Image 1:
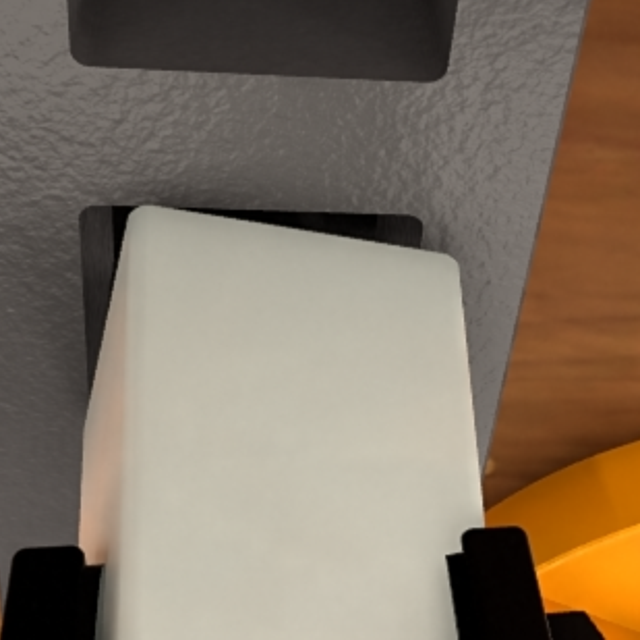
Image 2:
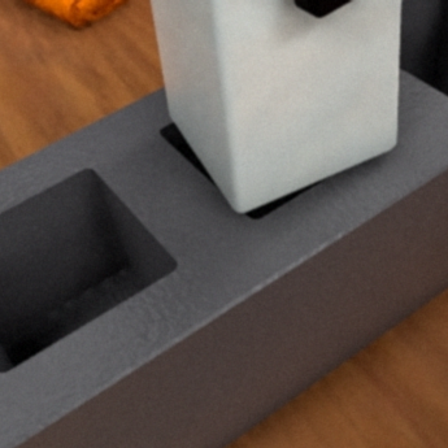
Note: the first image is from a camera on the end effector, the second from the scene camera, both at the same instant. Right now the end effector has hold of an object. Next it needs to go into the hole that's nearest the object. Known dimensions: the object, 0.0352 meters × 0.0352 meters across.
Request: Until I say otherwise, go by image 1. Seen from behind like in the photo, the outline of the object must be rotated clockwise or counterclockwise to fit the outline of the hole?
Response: counterclockwise
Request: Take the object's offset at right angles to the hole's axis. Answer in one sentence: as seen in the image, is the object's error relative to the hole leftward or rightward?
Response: Its error is rightward.
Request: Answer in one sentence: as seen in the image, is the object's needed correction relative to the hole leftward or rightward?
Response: Its needed correction is leftward.
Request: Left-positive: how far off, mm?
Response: -1.8 mm
